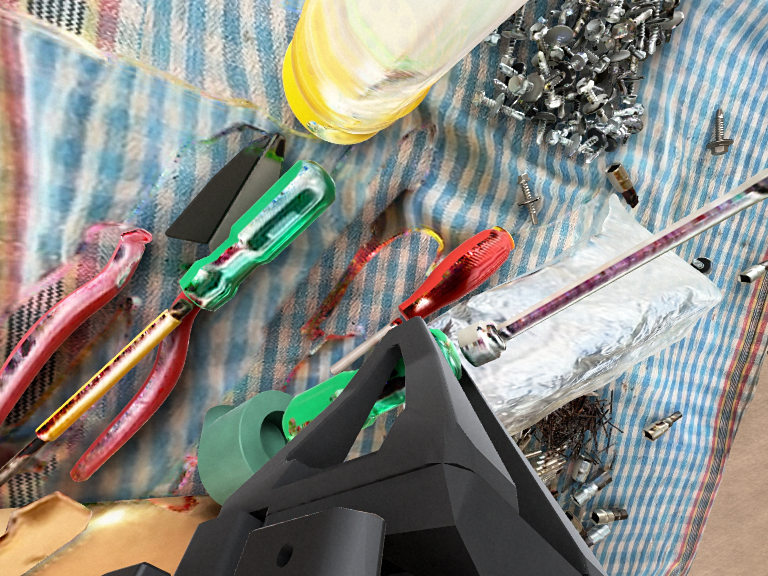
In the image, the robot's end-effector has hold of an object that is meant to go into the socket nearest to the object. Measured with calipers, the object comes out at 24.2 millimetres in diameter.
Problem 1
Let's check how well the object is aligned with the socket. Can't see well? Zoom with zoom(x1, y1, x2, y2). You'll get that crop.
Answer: zoom(200, 290, 450, 540)
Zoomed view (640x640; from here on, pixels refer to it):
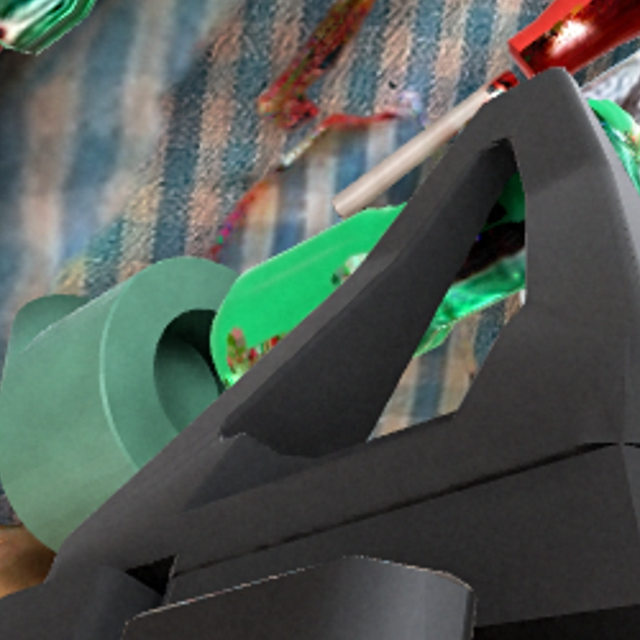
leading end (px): x=251, y=354
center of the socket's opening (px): x=211, y=377
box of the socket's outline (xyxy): [153, 308, 265, 450]
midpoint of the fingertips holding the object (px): x=576, y=142
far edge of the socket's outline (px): x=257, y=353
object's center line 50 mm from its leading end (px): x=479, y=234
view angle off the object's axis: 44.9°
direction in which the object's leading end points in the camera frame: [-0.75, 0.50, 0.43]
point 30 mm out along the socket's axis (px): x=331, y=315
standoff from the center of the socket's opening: 16 mm
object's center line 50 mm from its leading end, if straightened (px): x=482, y=234
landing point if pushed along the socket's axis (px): x=188, y=386
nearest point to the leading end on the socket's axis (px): x=273, y=345
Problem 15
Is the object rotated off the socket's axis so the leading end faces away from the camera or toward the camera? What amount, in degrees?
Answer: away, 1.0°
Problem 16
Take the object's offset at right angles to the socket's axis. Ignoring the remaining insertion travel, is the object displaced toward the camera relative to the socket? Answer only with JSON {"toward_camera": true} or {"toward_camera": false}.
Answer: {"toward_camera": true}
